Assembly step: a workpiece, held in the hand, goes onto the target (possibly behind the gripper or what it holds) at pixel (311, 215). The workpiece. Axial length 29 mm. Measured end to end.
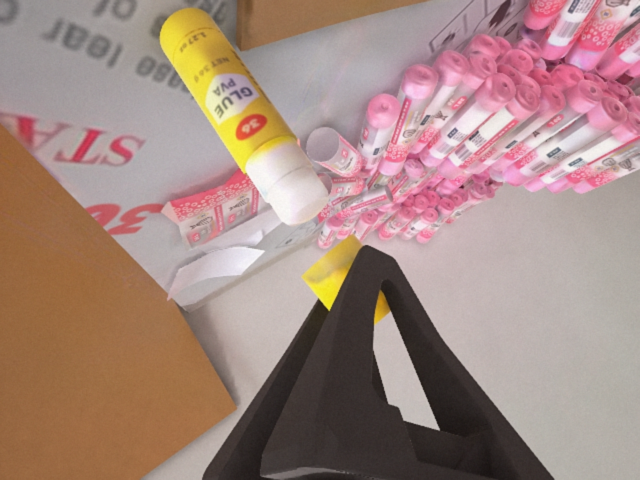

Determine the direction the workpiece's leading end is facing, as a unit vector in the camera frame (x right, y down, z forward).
[-0.64, -0.76, 0.10]

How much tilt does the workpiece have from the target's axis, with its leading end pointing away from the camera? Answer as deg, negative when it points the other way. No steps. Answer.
-6

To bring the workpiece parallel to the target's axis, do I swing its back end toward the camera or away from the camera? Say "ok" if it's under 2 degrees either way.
Toward

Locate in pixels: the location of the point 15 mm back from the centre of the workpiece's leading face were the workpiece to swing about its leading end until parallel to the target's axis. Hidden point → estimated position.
(349, 288)

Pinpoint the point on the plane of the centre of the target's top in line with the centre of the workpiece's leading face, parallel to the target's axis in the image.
(305, 223)

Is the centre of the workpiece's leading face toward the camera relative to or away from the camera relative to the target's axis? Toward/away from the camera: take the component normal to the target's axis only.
Away

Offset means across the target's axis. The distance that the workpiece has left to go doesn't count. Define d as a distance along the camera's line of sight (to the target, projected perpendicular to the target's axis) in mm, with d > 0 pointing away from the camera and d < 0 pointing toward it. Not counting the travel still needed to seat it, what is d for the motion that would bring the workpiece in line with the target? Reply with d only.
-5.6

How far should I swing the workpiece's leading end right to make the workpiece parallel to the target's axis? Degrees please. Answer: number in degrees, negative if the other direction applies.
+5

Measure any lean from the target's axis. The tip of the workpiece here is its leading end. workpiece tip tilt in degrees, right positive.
-5

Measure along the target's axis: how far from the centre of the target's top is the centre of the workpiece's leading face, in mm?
15.1 mm

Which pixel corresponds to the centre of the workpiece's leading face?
(327, 255)
